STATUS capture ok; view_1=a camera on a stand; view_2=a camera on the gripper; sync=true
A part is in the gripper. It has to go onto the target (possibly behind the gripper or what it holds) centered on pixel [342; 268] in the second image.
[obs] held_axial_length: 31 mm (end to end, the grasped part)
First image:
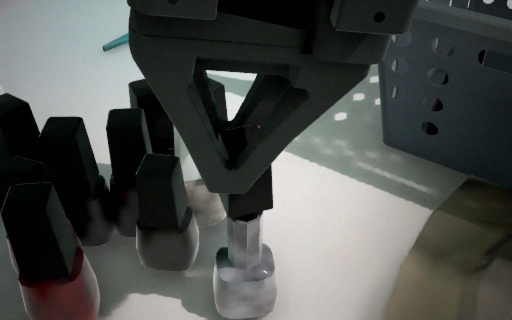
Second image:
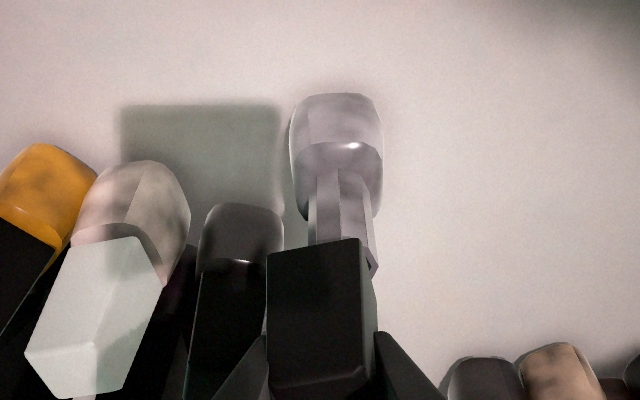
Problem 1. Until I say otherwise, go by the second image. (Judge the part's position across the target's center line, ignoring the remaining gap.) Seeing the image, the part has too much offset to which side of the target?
The left
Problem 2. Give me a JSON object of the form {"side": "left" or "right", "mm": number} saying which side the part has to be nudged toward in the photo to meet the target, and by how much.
{"side": "right", "mm": 4.2}
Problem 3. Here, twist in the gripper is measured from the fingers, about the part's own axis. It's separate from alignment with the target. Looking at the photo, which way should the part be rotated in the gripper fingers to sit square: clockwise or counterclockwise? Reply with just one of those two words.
clockwise
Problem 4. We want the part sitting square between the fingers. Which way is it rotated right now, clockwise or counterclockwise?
Right now it's rotated counterclockwise, by 12°.
